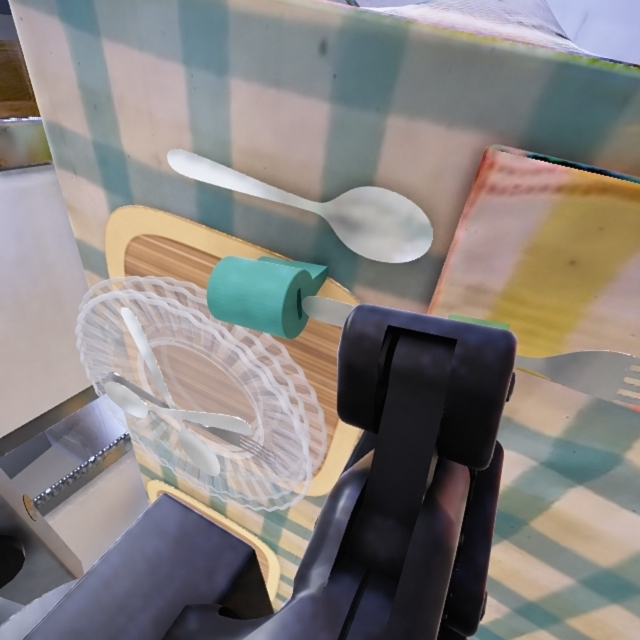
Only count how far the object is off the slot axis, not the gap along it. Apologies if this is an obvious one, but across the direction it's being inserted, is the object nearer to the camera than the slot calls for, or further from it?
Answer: nearer
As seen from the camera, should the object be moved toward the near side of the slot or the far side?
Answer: far
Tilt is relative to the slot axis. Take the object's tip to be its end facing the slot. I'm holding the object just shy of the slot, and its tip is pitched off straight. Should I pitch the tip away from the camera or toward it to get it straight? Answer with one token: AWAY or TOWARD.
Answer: TOWARD
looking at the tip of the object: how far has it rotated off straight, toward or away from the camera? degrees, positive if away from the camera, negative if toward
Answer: +6°
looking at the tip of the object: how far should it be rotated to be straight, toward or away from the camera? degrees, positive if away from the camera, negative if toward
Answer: -6°
